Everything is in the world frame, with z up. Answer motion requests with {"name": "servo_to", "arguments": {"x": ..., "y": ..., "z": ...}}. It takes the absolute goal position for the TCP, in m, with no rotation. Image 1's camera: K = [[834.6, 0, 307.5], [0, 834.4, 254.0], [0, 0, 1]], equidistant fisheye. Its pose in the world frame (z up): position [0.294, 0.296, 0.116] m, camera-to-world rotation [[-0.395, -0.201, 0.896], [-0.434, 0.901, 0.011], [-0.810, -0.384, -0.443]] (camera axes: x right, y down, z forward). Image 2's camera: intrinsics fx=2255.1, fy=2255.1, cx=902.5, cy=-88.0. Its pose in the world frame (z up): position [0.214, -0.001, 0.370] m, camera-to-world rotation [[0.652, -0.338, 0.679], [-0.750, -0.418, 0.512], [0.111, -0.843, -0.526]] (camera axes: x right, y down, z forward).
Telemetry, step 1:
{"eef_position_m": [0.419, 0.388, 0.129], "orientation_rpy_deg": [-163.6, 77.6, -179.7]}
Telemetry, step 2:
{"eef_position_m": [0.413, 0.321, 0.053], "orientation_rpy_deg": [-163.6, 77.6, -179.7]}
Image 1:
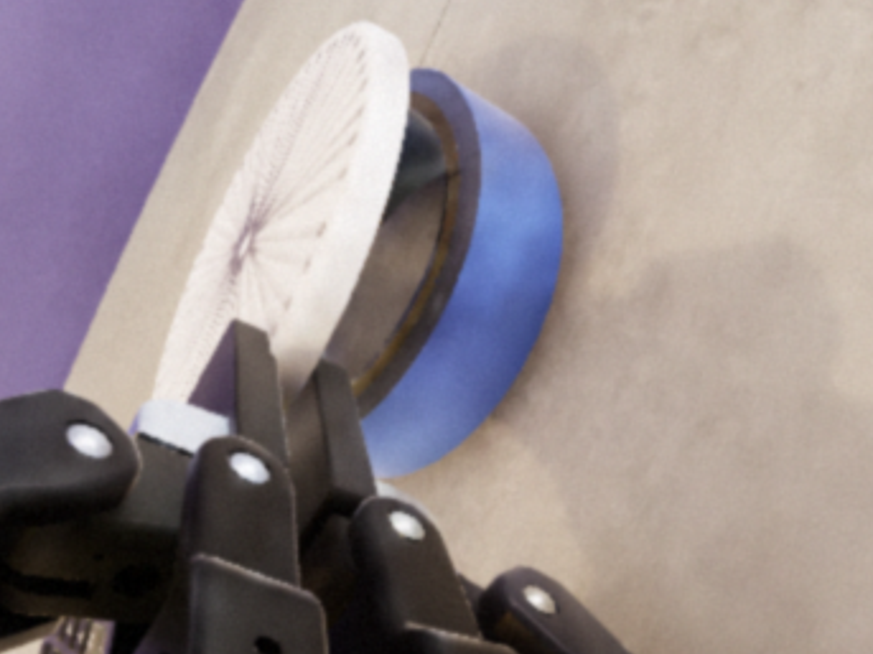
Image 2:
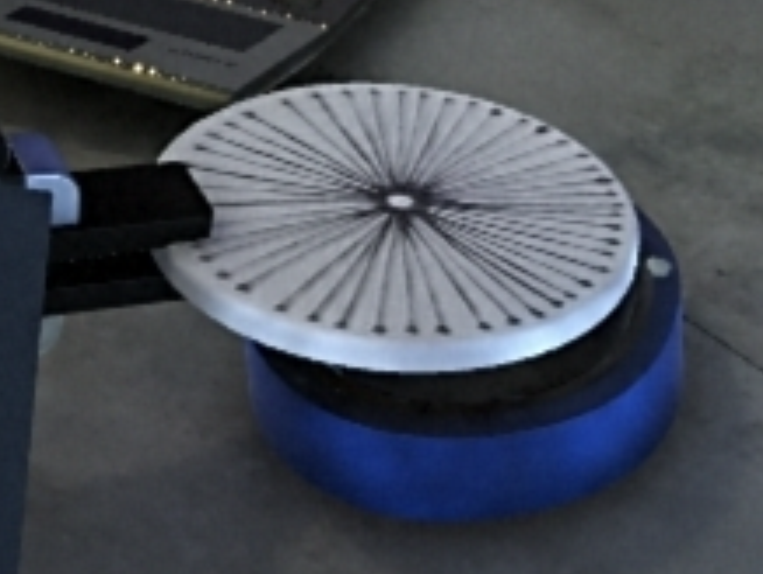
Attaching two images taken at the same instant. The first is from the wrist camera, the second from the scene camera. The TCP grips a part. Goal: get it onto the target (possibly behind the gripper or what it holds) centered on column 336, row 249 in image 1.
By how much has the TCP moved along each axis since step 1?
[-0.006, -0.067, -0.076]
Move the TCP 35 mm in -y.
{"name": "servo_to", "arguments": {"x": 0.413, "y": 0.286, "z": 0.053}}
